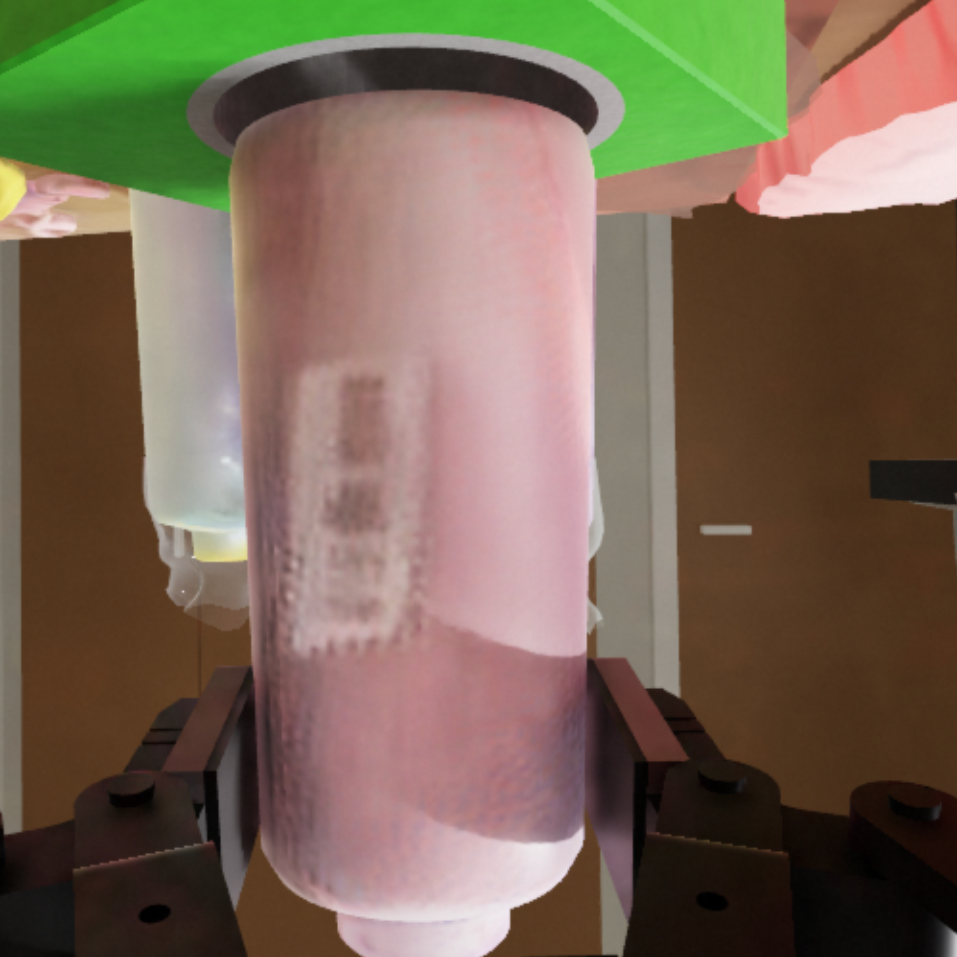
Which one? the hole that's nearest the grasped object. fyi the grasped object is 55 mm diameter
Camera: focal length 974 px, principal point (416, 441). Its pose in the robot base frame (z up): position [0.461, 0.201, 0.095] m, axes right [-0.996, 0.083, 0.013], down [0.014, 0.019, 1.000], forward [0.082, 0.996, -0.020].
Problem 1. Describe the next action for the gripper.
Move the grasped object 0.7 mm to the left and 3.0 mm nearer to the camera. Then guide it straight in.
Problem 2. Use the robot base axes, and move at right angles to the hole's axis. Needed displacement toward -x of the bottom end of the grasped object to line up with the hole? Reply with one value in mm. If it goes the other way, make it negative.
-0.5
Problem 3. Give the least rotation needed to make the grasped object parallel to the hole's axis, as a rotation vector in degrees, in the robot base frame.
[0, 0, 0]
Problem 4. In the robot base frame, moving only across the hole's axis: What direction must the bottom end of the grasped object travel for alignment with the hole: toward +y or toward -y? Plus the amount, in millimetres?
-y, 3.1 mm
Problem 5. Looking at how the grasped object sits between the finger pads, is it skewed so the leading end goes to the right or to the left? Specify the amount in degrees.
0°
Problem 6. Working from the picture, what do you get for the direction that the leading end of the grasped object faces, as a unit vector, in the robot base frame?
[0.00, -0.01, -1.00]
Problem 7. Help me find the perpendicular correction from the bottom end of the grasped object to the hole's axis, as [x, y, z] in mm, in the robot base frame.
[0.5, -3.1, 0.0]
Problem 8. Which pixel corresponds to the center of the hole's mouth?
(406, 127)
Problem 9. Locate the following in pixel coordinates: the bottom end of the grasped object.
(411, 144)
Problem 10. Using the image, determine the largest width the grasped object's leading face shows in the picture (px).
350 px
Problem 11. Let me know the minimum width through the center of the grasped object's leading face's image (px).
113 px
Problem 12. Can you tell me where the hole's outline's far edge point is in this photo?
(407, 181)
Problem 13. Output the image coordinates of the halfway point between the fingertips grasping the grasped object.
(422, 732)
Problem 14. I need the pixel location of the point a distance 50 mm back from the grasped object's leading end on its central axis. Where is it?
(416, 470)
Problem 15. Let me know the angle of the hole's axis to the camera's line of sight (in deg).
71°
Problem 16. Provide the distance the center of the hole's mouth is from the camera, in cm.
15.4 cm
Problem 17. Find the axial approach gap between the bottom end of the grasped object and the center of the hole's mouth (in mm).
1.6 mm
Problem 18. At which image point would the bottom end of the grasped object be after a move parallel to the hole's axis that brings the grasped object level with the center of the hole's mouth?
(410, 133)
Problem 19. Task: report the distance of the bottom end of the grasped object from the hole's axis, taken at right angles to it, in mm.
3.1 mm
